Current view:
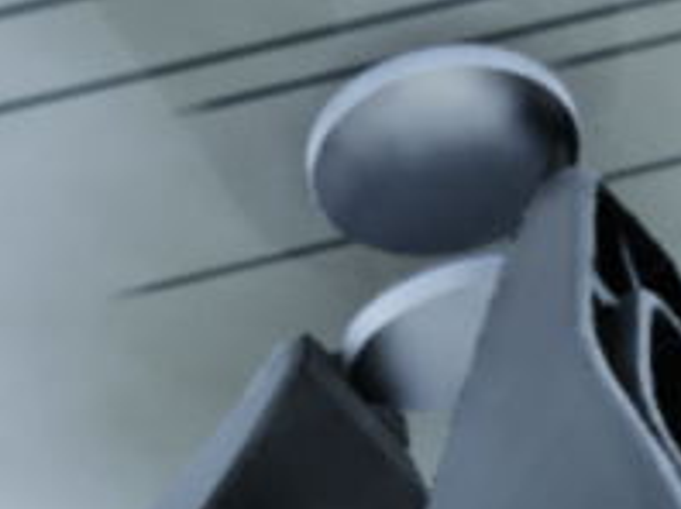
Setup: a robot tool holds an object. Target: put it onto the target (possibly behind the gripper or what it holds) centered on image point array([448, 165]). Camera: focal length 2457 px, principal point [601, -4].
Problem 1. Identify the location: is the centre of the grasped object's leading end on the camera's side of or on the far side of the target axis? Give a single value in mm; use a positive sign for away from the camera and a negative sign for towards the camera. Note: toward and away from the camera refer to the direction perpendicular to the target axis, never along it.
11.9
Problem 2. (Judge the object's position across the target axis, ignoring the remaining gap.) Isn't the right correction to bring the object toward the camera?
Yes
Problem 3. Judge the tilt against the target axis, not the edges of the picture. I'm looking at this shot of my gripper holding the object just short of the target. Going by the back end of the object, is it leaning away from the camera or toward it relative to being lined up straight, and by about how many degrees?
Away from the camera, 12°
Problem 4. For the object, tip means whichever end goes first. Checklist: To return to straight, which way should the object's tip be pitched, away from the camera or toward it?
The tip should be pitched 12° away from the camera.
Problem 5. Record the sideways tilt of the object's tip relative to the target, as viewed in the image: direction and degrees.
Left, 2°
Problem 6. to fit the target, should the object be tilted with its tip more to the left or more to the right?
right
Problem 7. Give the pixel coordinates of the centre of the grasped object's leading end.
[470, 310]
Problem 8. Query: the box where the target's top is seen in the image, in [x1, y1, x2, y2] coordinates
[312, 64, 580, 259]
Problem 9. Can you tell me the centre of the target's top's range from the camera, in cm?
17.9 cm
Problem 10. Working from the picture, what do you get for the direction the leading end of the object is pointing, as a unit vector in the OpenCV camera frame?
[-0.27, -0.79, 0.55]
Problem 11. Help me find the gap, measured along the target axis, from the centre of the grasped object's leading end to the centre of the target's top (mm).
3.7 mm
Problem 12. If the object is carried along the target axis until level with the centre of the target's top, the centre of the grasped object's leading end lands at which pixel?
[462, 273]
